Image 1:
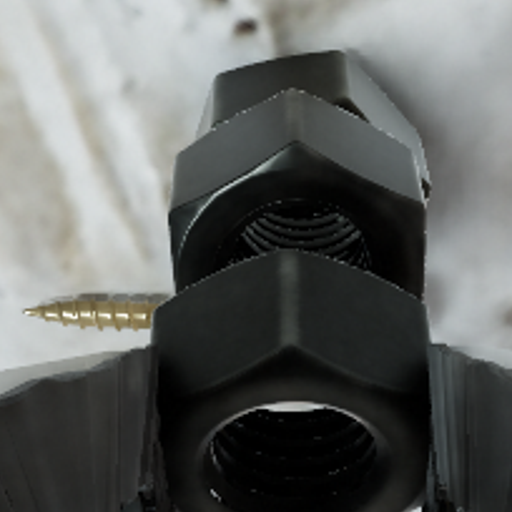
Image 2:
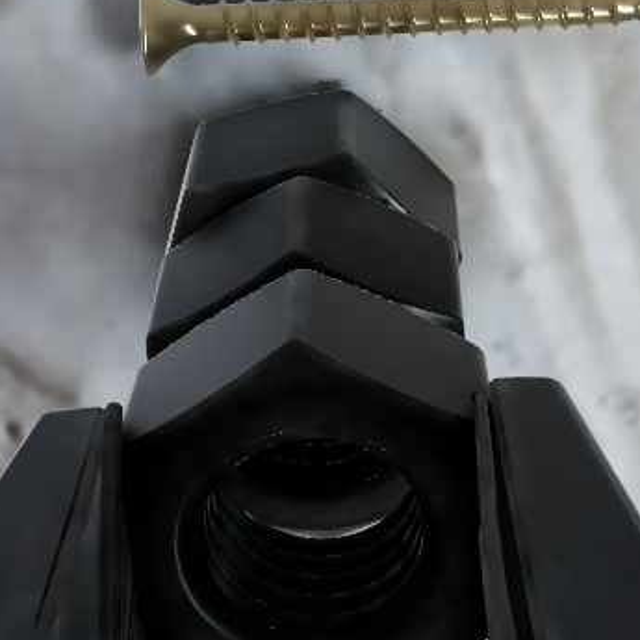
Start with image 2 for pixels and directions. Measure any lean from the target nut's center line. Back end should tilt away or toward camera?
away
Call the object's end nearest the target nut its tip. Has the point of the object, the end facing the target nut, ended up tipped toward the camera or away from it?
Away from it
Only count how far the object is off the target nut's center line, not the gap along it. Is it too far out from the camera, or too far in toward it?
Too far in toward the camera, 2.8 mm.
